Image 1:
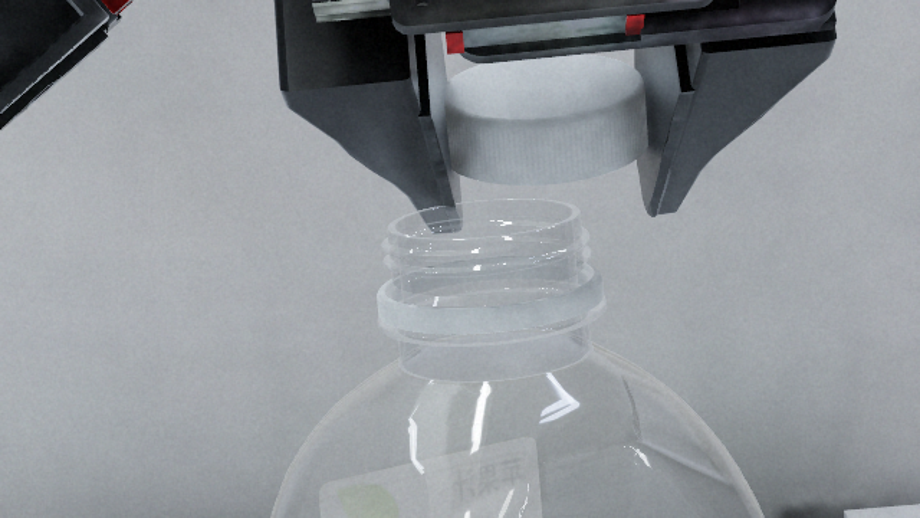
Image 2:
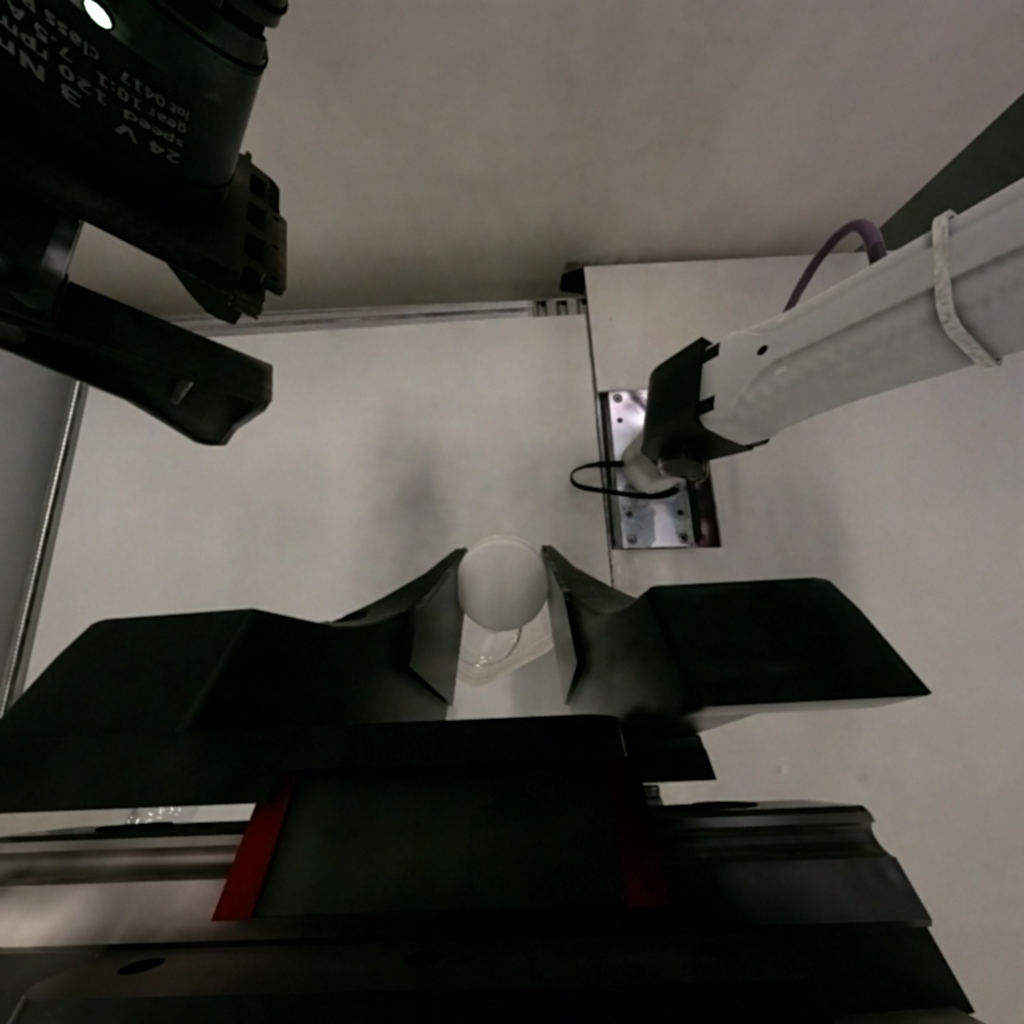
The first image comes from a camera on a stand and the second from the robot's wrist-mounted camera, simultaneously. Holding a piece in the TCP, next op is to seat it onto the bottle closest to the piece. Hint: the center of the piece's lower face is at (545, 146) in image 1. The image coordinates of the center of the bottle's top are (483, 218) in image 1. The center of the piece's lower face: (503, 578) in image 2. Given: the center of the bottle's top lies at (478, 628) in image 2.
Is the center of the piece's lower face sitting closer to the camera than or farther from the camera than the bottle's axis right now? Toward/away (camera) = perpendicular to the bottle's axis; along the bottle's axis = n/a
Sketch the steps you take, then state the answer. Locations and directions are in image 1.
Image 1: leading end at (545, 146), bottle at (483, 218)
Image 2: leading end at (503, 578), bottle at (478, 628)
Let g be the gap along the axis, d the offset away from image 1's camera, and s the offset to the right in image 1
s ≈ 12.4 mm
In image 1 it looks 12.3 mm out along the axis: 0.98 g + 0.2 d = 12.3
In image 2 it looks -23.2 mm out along the axis: 0.23 g - 0.8 d - 0.56 s = -23.2
Solving: g = 7.9 mm, d = 22.6 mm
So: Farther
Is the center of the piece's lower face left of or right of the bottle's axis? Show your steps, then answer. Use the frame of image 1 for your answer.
Leading end at (545, 146), bottle at (483, 218)
Gap along the axis ≈ 8.0 mm
Pushed straight on, it lands at (548, 188)
Its miss has a component of 67.1 px right
Scale that way ≈ 5.43 px/mm
Offset = 67.1 / 5.43 = 12.4 mm
So: Right
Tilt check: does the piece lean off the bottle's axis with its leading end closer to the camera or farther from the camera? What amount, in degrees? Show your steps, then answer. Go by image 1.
Leading end at (545, 146)
10 mm back along its center line: (541, 96)
If it were straight, that would be at (540, 94)
The difference has a component of 1.5 px closer to the camera
At about 0.78 px/mm, that's 1.5 / 0.78 = 1.9 mm
Its tail end leans asin(1.9 / 10) = 11° that way, so its leading end points farther from the camera
So: 11° farther
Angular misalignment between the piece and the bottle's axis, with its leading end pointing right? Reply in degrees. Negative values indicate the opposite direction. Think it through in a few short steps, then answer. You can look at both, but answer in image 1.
Leading end at (545, 146)
10 mm back along its center line: (541, 96)
If it were straight, that would be at (540, 94)
The difference has a component of 0.2 px right
At about 5.35 px/mm, that's 0.2 / 5.35 = 0.0 mm
Its tail end leans asin(0.0 / 10) = 0° that way
So: 0
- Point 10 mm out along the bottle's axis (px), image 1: (478, 163)
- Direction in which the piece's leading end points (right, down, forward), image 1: [0.09, 0.91, 0.40]
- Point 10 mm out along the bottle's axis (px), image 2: (475, 633)
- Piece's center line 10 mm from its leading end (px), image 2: (502, 583)
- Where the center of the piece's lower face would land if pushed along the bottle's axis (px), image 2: (503, 577)
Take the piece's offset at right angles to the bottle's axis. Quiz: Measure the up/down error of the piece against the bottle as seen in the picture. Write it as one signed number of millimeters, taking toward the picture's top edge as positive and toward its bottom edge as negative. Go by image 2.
+23.1 mm
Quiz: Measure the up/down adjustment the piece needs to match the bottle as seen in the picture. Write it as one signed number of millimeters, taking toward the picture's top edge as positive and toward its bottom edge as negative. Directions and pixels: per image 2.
-23.1 mm
